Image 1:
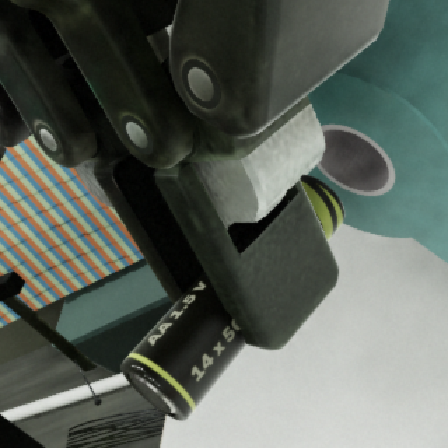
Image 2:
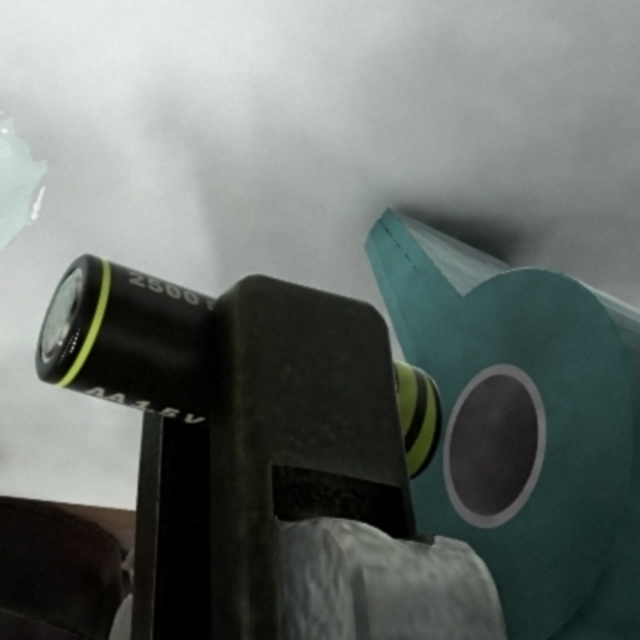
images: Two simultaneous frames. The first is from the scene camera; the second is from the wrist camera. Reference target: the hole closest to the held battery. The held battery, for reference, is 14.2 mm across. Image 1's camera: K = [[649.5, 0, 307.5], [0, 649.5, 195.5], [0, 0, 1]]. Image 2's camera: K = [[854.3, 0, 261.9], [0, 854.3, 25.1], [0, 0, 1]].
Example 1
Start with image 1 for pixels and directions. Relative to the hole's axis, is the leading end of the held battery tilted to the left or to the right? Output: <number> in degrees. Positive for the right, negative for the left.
5
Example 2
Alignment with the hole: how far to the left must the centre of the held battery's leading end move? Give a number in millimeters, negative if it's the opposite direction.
-1.3
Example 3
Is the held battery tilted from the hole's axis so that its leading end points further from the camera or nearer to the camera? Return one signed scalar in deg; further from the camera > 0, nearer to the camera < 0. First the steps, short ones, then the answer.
If it were straight, the held battery would be seen about 58° from end-on
It's seen about 57° from end-on
Its back end leans 58 - 57 = 1° nearer to the camera, so its leading end points further from the camera
=> 1
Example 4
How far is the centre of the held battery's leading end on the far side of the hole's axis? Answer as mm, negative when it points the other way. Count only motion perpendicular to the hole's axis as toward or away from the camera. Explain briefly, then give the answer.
Image 1: leading end at (320, 195), hole at (350, 161)
Image 2: leading end at (417, 427), hole at (491, 442)
Let g be the gap along the axis, d the offset away from image 1's camera, and s the offset to the right in image 1
s ≈ -1.3 mm
In image 1 it looks 9.1 mm out along the axis: 0.81 g + 0.58 d = 9.1
In image 2 it looks 1.8 mm across the axis (down is positive): -0.94 d - 0.35 s = 1.8
Solving: g = 12.3 mm, d = -1.4 mm
=> -1.4
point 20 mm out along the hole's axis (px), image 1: (305, 229)
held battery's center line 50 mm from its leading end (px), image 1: (154, 392)
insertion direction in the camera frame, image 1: [0.48, -0.71, 0.52]
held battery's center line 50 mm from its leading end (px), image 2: (64, 315)
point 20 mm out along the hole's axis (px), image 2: (370, 392)
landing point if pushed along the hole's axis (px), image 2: (491, 457)
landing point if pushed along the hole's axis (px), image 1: (347, 154)
